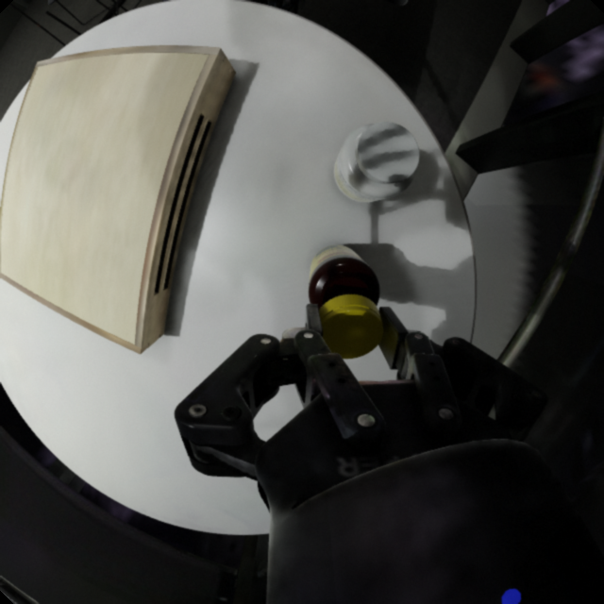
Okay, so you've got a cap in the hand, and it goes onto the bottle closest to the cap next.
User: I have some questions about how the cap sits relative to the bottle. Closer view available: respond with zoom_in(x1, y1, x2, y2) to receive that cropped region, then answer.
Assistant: zoom_in(250, 270, 400, 420)
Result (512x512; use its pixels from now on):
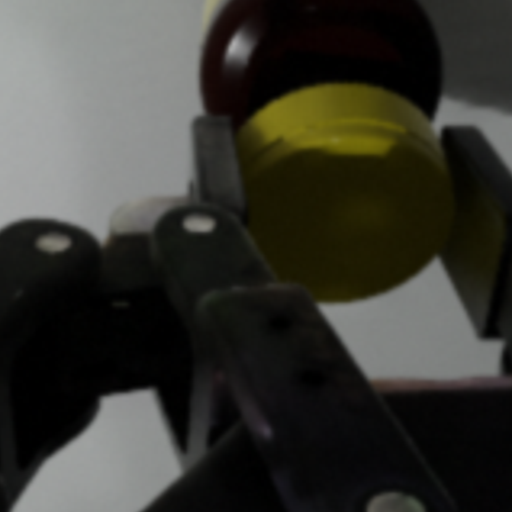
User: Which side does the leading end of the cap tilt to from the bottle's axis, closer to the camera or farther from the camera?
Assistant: closer
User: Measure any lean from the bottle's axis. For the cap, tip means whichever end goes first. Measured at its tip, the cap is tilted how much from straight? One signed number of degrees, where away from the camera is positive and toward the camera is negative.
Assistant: -19°
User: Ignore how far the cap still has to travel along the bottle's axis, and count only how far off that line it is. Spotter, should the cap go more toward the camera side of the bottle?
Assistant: Yes
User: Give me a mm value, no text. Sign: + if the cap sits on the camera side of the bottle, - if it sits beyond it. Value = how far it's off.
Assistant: -8
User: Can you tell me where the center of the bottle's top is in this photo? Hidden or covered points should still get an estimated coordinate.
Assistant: (333, 110)
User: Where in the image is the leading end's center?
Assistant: (332, 173)
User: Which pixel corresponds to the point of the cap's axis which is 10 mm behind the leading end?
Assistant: (339, 211)
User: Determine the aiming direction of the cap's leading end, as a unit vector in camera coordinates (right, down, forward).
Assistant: [-0.01, -0.60, 0.80]
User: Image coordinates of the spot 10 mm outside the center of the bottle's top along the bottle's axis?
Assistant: (339, 127)
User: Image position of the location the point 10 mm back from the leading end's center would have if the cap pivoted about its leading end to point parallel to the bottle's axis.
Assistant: (338, 194)
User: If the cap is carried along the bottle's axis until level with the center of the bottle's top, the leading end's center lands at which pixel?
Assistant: (327, 156)
